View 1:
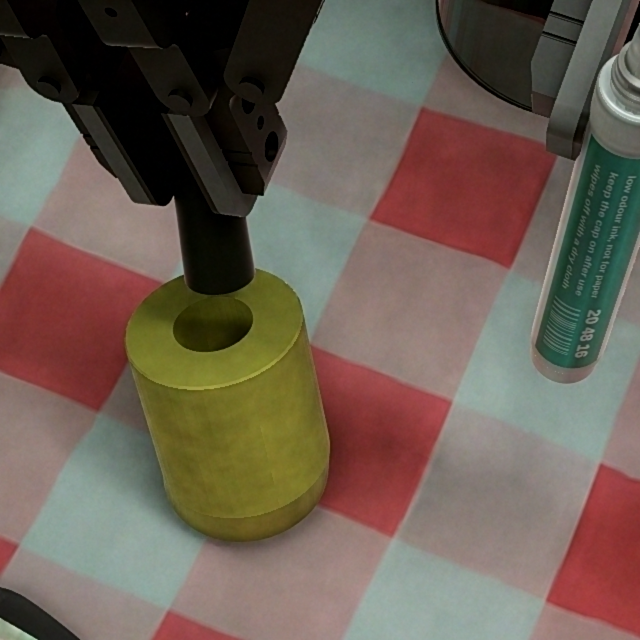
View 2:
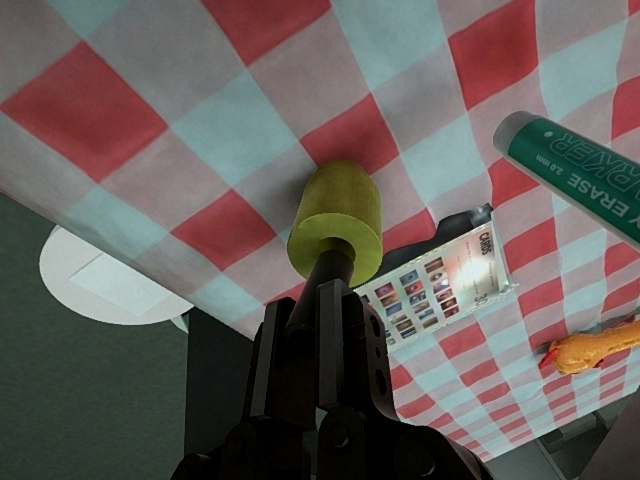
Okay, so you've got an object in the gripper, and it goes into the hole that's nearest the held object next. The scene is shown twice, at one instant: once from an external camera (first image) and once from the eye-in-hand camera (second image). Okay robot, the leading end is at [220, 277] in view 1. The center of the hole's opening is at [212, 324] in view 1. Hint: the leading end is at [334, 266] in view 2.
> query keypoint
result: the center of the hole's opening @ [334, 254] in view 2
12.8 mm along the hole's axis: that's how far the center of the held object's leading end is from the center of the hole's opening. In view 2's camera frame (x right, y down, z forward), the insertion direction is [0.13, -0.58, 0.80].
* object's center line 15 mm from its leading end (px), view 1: [211, 219]
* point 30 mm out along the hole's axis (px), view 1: [187, 224]
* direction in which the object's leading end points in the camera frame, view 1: [0.10, 0.85, 0.52]
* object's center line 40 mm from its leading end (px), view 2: [307, 334]
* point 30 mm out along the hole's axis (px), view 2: [326, 304]
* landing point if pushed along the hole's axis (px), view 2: [337, 247]
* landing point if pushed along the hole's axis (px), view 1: [230, 318]
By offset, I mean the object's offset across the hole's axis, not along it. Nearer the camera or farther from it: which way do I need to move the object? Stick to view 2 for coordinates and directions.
Farther from it.
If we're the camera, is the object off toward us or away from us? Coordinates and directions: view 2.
toward us
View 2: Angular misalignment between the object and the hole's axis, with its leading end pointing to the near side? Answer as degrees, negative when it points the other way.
-7
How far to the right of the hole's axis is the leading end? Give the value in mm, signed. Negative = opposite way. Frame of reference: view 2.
+1.0
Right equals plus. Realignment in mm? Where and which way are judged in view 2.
-1.0 mm
